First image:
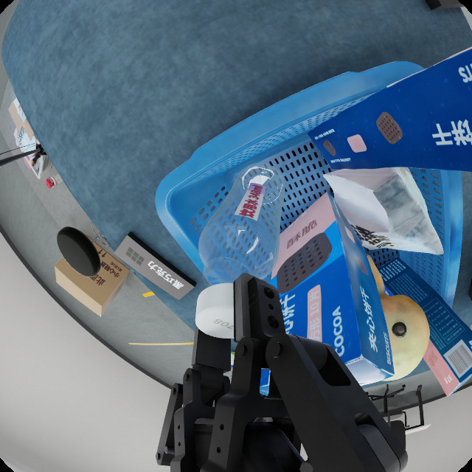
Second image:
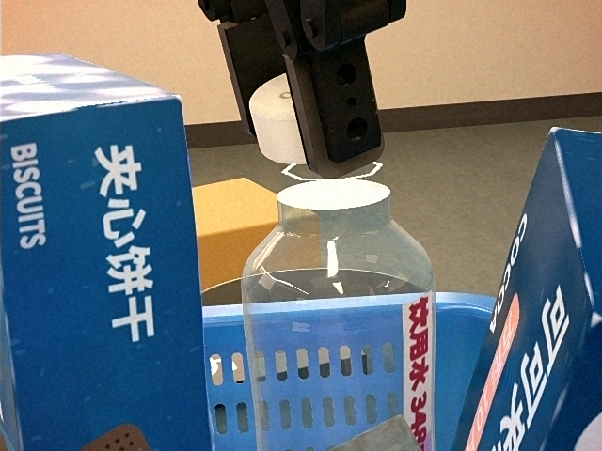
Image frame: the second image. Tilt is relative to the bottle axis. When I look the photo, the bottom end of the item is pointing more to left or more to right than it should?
right
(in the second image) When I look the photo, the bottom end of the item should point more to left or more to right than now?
left
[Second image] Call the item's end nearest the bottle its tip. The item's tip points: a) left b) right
b
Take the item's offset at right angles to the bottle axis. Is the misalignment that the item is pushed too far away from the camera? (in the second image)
No
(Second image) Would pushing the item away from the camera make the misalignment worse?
No
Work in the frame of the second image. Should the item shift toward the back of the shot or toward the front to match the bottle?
Toward the back
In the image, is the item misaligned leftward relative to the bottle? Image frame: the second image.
Yes
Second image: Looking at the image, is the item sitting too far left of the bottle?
Yes
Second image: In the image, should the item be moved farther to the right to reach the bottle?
Yes
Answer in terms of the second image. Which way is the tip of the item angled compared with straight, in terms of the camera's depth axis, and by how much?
Away from the camera, 11.4°
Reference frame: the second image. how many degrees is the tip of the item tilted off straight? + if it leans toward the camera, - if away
-11.4°
